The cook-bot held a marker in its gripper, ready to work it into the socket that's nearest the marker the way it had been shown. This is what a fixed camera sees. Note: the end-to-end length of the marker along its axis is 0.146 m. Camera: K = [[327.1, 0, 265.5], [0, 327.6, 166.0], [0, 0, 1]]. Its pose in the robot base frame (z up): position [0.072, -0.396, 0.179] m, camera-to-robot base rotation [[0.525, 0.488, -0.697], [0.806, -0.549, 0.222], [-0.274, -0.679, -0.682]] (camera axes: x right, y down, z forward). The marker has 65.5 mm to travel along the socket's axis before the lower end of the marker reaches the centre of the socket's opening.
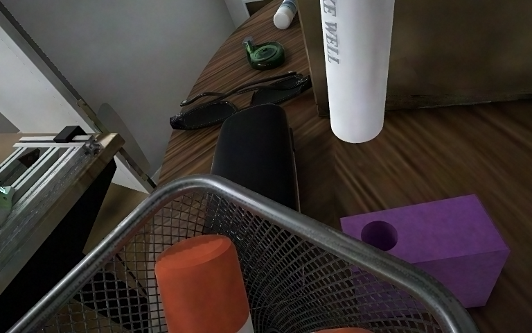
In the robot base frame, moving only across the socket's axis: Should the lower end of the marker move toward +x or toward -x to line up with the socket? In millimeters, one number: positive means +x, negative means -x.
-1.5
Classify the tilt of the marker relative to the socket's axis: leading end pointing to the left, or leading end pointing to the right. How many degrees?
5° left
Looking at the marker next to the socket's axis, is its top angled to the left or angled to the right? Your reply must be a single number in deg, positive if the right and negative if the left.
5
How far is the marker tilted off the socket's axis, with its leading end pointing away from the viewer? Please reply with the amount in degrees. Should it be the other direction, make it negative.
3
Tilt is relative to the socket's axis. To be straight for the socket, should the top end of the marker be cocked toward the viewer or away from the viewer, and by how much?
Away from the viewer, 3°
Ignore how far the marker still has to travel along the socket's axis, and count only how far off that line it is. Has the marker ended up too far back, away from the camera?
No
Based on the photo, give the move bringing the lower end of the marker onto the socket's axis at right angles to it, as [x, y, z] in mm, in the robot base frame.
[-1.5, 6.5, 0.0]
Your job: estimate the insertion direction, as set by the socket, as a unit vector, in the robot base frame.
[0.00, 0.00, -1.00]
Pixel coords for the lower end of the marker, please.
(356, 126)
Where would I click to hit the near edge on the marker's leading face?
(357, 144)
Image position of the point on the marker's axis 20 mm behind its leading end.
(356, 63)
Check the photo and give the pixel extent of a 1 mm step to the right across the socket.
2.5
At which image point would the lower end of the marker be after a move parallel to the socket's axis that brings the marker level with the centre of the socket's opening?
(370, 247)
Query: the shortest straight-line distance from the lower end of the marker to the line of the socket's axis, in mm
6.7
